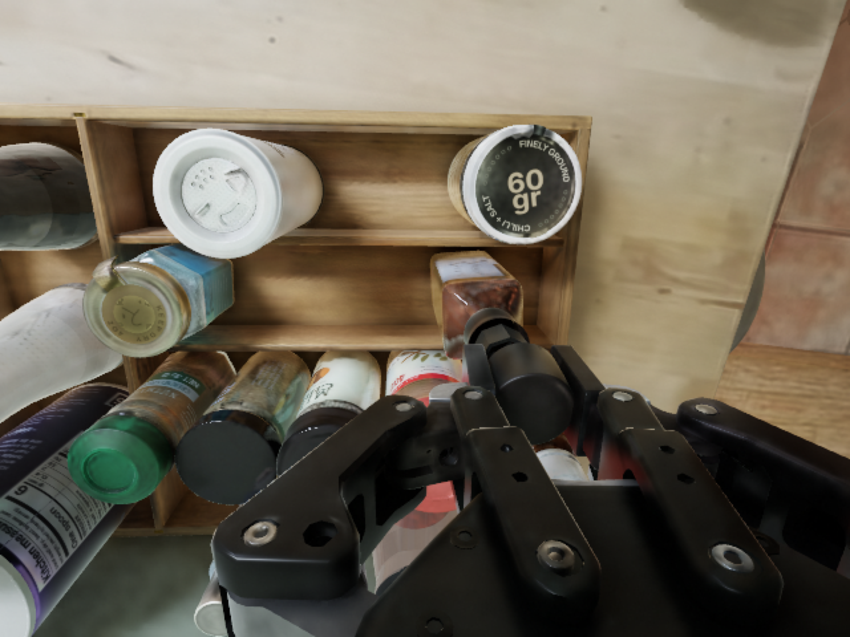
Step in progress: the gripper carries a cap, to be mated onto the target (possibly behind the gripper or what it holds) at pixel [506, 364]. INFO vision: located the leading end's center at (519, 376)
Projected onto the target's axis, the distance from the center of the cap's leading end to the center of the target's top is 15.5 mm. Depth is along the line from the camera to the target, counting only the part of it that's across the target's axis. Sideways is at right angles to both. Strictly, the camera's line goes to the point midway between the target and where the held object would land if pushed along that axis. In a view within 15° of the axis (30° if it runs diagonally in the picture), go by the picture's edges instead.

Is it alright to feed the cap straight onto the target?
No. Swing the cap's back end 7 deg to the right and 5 deg toward the viewer, pivoting on its leading end. Move the cap 0.2 cm to the left and 0.2 cm away from the viewer. Then guide it straight on.
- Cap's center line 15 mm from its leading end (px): (528, 402)
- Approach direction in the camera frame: [-0.05, -0.30, 0.95]
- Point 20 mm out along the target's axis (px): (520, 387)
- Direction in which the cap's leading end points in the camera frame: [0.00, -0.43, 0.90]
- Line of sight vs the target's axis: 26 deg
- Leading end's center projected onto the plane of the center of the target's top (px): (509, 358)
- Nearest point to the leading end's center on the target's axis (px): (517, 382)
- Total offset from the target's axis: 0.2 cm
